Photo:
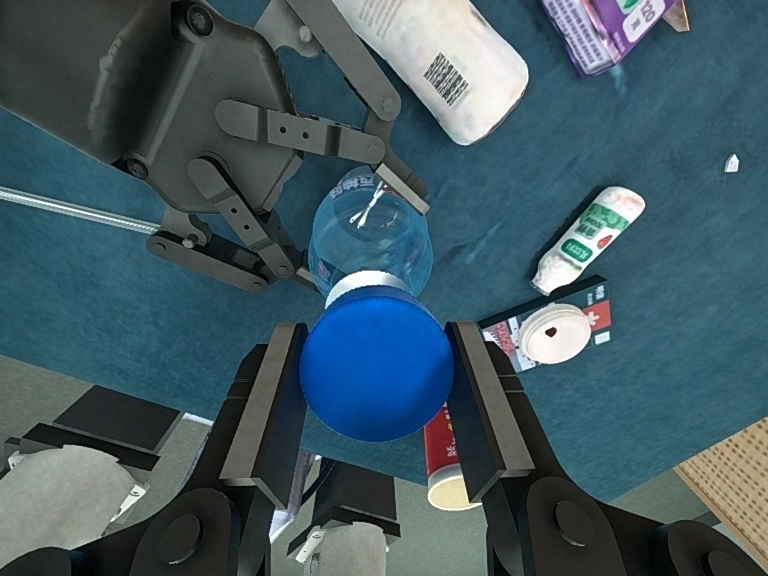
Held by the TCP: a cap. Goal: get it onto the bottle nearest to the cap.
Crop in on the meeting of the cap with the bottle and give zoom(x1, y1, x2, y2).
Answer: zoom(260, 190, 510, 440)
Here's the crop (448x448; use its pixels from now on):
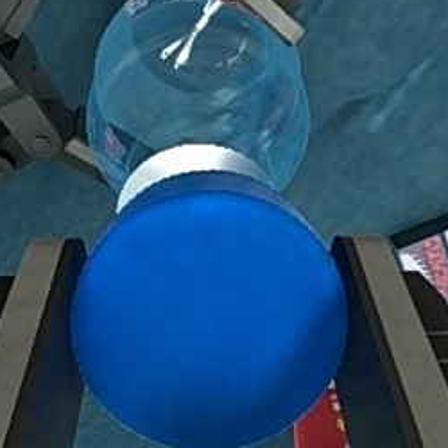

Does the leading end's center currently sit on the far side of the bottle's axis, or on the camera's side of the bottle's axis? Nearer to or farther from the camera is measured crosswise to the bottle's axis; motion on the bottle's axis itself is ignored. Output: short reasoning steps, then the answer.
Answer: Leading end at (208, 278), bottle at (199, 219)
Gap along the axis ≈ 14.5 mm
Pushed straight on, it lands at (207, 232)
Its miss has a component of 13.8 px away from the camera
Scale that way ≈ 4.02 px/mm
Offset = 13.8 / 4.02 = 3.4 mm
Final answer: Far side

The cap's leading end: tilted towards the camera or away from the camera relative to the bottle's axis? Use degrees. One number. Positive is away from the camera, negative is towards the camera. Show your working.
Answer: If it were straight, the cap would be seen about 40° from end-on
It's seen about 21° from end-on
Its tail end leans 40 - 21 = 19° towards the camera, so its leading end points away from the camera
Final answer: 19
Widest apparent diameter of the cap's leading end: 224 px
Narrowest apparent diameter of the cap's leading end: 211 px
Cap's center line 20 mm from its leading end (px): (211, 330)
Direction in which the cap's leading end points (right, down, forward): [-0.05, -0.16, 0.99]
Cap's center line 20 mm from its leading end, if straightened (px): (210, 369)
